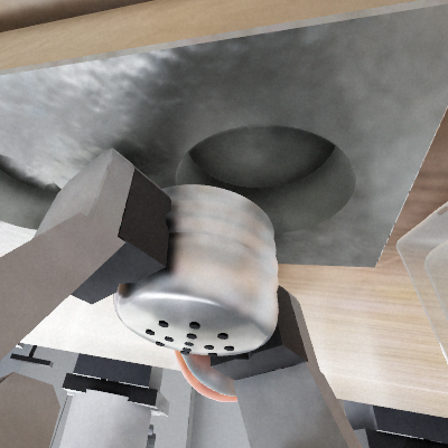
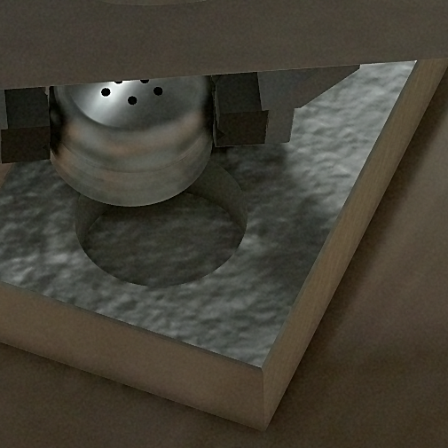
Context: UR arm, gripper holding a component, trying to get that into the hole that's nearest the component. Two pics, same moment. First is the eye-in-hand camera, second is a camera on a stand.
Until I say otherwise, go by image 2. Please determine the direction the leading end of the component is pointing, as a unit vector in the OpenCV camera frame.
[-0.05, 0.54, 0.84]
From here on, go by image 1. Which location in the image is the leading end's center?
(200, 233)
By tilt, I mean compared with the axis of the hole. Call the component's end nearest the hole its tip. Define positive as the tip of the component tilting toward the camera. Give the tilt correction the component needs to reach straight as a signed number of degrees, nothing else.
5
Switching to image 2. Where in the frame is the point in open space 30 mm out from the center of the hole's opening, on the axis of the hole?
(154, 118)
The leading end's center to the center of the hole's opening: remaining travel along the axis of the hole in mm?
2 mm
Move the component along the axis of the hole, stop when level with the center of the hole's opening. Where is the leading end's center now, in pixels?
(129, 144)
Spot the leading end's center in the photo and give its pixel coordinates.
(129, 137)
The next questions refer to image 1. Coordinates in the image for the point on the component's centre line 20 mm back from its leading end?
(190, 328)
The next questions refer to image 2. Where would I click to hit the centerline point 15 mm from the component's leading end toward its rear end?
(130, 92)
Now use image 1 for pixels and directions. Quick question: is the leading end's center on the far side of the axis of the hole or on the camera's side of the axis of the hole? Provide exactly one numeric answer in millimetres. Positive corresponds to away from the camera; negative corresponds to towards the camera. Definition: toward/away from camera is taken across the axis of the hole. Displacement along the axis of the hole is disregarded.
15
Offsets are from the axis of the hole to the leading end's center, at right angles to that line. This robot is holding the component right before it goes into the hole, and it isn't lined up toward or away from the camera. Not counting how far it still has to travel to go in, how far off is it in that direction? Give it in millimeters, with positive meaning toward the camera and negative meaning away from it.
-15 mm
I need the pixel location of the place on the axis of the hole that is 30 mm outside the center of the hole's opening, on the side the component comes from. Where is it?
(269, 383)
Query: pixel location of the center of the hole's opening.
(259, 189)
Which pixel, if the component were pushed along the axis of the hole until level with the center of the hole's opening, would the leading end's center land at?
(201, 224)
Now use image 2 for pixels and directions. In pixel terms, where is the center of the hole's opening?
(161, 216)
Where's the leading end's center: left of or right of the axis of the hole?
left
